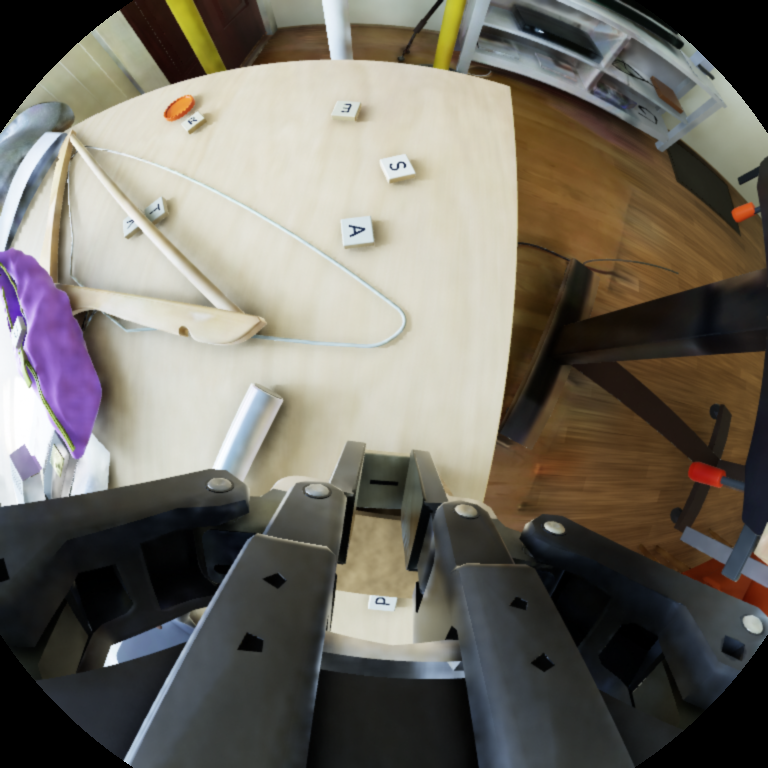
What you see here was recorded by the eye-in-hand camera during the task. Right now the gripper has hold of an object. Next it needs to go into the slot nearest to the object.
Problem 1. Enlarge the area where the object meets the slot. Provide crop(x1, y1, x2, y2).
crop(280, 410, 420, 550)
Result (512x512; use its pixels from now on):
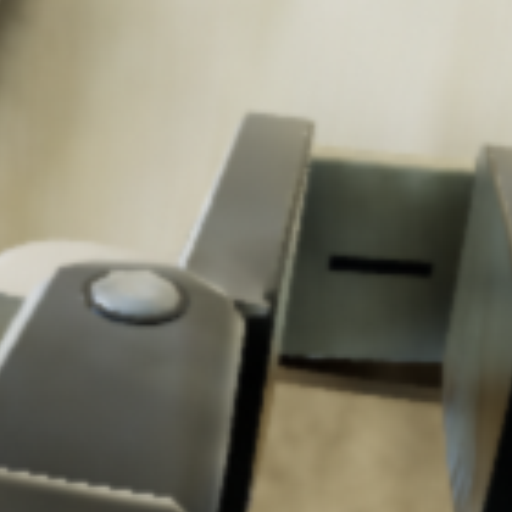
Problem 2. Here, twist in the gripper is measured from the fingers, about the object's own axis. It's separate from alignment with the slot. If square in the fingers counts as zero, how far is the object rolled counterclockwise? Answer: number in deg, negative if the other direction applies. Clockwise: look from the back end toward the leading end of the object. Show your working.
Across its leading end, its midline runs from [257, 342] to [452, 352]
Square in the fingers, that would run from [256, 333] to [457, 362]
So it's rolled about 14° counterclockwise
Final answer: 14
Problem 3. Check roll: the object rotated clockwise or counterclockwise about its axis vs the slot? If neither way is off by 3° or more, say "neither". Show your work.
Across its leading end, its midline runs from [257, 342] to [452, 352]
Matched to the slot, that would run from [256, 334] to [457, 361]
So it's rolled about 13° counterclockwise
Final answer: counterclockwise
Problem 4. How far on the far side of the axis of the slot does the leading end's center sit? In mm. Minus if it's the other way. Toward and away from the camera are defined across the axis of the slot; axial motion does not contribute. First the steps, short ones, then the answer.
Leading end at [357, 349], slot at [380, 364]
Gap along the axis ≈ 2.5 mm
Pushed straight in, it lands at [353, 372]
Its miss has a component of 11.8 px to the near side
Scale that way ≈ 4.15 px/mm
Offset = 11.8 / 4.15 = 2.8 mm
Final answer: -2.8
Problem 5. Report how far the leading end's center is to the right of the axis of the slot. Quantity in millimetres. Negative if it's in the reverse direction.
-2.4
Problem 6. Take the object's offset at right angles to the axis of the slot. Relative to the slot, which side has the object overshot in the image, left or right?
Left
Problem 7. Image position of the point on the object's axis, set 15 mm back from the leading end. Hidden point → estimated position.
[382, 198]
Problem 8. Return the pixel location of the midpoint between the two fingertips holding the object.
[381, 236]
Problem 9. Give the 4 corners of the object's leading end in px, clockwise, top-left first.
[252, 330], [443, 340], [462, 365], [262, 356]
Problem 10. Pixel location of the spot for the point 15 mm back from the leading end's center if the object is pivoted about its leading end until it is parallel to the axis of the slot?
[382, 199]
